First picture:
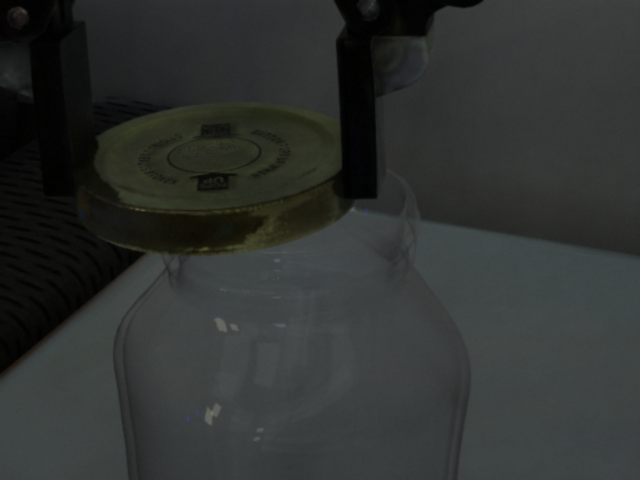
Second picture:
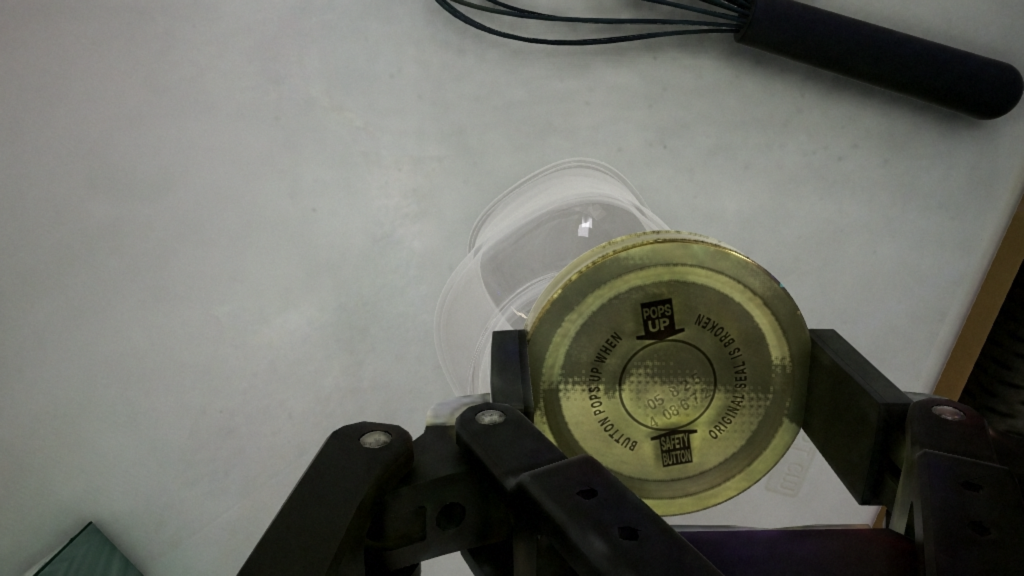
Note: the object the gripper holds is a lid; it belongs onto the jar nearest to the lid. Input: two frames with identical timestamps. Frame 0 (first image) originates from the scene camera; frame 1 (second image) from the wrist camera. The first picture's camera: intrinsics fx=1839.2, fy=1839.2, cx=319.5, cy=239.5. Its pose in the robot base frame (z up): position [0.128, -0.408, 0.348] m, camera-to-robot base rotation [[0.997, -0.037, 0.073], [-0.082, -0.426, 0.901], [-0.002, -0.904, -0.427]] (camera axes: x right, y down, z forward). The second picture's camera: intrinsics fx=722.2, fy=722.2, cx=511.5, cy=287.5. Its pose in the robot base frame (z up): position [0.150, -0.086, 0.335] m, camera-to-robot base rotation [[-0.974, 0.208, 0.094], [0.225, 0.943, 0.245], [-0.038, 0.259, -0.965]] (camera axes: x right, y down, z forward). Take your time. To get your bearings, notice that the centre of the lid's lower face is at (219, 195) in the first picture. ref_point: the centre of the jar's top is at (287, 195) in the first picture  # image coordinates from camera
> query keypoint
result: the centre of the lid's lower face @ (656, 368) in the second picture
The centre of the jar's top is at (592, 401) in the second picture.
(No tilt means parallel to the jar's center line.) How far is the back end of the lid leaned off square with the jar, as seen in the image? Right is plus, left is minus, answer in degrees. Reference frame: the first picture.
-3°

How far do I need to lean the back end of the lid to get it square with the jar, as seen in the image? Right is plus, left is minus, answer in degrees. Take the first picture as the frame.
3°

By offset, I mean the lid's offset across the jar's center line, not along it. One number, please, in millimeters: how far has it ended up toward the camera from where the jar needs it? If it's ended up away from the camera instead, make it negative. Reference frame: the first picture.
+7.3 mm

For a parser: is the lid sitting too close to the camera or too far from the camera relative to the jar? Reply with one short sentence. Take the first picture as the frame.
It is too close to the camera.

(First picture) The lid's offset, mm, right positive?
-15.8 mm

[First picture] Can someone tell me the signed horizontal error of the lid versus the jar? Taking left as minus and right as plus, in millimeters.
-15.8 mm
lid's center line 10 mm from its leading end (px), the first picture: (215, 155)
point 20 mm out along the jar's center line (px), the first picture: (286, 116)
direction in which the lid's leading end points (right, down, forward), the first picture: [0.06, 0.90, 0.42]
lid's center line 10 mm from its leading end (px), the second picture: (666, 385)
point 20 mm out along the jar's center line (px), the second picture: (599, 439)
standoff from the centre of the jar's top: 3.7 mm
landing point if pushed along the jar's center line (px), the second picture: (654, 362)
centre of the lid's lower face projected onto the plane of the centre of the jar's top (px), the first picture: (219, 209)

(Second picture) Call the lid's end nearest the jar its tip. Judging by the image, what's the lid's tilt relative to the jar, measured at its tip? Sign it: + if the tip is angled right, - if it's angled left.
-3°

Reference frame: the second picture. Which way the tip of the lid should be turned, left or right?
It should be turned to the right.
